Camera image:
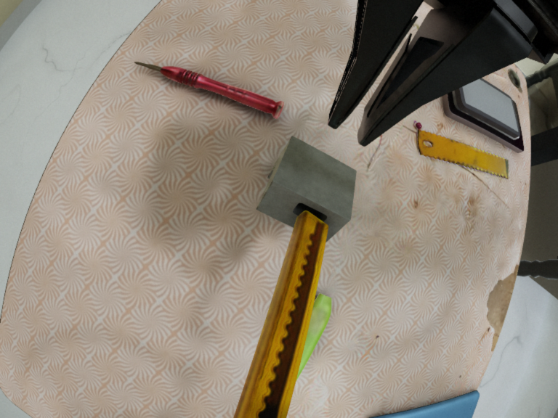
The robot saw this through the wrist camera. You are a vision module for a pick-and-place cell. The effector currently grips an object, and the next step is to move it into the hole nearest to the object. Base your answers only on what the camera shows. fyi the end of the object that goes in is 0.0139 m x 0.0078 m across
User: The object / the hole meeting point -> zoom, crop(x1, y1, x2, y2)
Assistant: crop(240, 170, 390, 320)
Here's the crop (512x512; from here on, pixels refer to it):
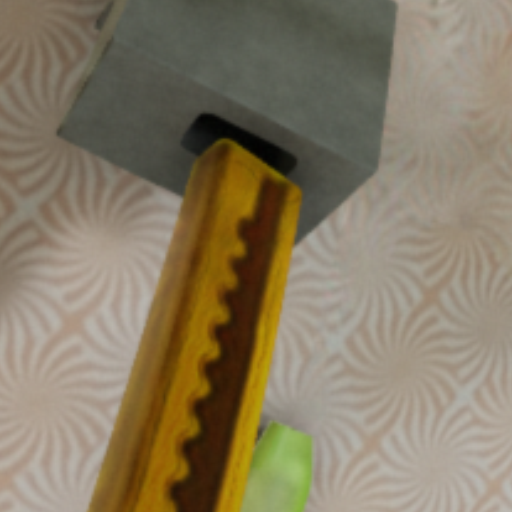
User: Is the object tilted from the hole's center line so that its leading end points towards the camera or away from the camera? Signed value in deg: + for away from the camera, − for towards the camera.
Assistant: 5
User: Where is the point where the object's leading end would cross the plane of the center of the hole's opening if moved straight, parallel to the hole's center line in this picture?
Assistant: [251, 165]
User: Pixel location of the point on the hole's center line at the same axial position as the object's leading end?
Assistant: [236, 160]
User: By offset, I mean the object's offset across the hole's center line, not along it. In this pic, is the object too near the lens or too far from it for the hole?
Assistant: Too far
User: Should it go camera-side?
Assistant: Yes.
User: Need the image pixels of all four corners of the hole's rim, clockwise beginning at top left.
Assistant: [203, 108], [302, 159], [270, 191], [176, 144]
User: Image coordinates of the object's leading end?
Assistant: [249, 174]
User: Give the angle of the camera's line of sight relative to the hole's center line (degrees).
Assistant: 49 degrees
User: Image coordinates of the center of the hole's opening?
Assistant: [238, 151]
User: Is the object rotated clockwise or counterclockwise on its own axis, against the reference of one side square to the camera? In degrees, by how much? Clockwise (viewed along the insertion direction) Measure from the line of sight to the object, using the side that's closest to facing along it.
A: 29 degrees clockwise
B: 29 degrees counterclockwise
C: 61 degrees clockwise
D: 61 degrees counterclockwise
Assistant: A
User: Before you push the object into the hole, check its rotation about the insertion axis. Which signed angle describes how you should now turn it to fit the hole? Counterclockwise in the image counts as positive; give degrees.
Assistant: +10°
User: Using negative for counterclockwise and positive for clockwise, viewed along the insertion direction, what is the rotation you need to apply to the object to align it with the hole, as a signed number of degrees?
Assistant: -10°
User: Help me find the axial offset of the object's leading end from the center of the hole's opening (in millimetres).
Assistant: 1.5 mm
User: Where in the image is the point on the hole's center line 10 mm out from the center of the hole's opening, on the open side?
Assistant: [222, 210]
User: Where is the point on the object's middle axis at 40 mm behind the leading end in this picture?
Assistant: [183, 437]
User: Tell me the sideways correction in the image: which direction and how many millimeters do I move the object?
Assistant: Left, 2.1 mm
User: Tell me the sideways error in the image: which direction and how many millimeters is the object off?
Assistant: Right, 2.1 mm
